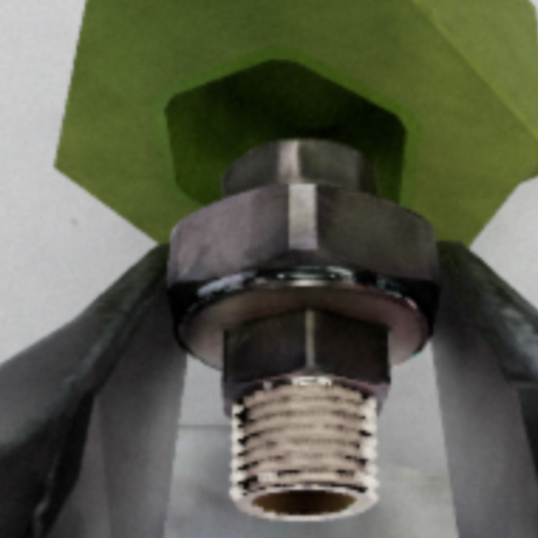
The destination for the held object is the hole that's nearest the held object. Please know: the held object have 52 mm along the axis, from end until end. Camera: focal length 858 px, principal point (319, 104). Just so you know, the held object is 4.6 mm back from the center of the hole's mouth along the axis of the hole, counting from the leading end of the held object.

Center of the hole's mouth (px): (285, 159)
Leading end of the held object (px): (303, 179)
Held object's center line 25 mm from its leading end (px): (304, 316)
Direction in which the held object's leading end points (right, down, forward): [-0.01, -0.79, 0.62]
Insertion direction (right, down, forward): [0.12, -0.67, 0.73]
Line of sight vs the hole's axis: 47°
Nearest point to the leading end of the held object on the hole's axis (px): (281, 179)
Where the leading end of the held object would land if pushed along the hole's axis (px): (307, 159)
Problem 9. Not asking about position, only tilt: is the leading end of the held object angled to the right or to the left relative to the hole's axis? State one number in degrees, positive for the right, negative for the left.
-9
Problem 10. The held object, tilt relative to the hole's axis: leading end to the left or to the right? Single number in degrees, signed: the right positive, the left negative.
-9
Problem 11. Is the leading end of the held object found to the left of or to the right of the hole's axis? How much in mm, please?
3.7 mm right
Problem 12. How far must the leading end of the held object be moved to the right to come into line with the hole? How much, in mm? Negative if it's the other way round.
-3.7
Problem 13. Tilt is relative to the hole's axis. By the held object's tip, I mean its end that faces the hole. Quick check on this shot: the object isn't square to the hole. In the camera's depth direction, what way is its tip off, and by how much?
Toward the camera, 8°
